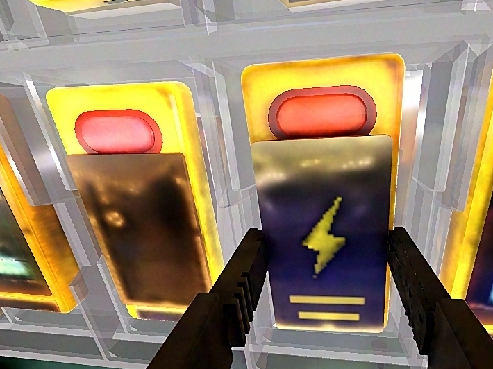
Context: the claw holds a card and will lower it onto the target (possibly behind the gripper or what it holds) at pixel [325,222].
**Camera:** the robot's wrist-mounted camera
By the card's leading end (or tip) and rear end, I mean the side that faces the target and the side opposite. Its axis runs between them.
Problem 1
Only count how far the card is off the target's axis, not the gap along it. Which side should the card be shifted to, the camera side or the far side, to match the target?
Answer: The camera side, 4.6 mm.
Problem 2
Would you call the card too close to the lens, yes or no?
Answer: No
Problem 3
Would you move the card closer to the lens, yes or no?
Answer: Yes
